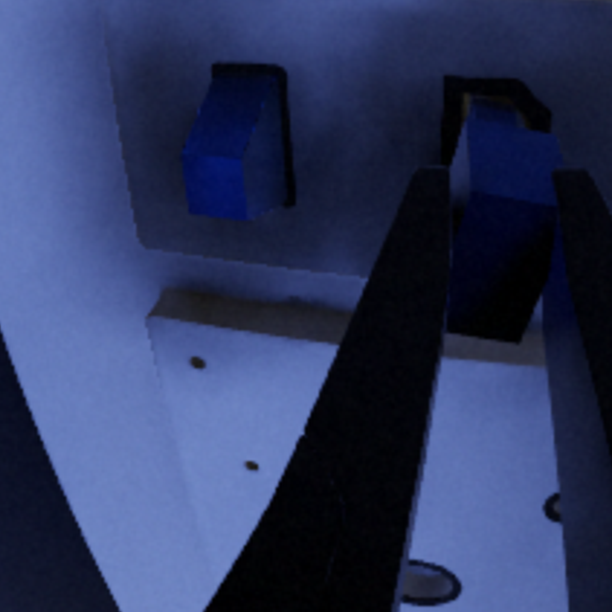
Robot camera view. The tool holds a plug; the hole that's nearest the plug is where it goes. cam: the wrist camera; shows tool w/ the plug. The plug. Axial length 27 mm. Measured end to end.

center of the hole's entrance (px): (491, 155)
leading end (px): (484, 152)
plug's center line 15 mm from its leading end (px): (491, 214)
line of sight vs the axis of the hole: 27 degrees
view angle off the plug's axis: 32 degrees
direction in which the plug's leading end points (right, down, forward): [0.05, -0.49, 0.87]
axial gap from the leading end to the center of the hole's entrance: 0.0027 m
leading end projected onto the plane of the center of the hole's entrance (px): (486, 144)
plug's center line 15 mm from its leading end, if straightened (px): (475, 206)
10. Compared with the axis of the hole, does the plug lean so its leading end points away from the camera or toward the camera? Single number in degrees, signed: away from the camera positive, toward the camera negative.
-3
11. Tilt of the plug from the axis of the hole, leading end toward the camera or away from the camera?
toward
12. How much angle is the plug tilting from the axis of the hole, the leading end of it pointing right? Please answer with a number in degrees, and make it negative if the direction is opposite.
-8
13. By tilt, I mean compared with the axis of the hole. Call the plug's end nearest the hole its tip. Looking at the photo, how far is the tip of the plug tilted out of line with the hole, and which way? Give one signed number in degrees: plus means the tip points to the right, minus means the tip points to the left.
-8°
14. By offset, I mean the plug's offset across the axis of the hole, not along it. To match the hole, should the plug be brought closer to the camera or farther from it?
Farther
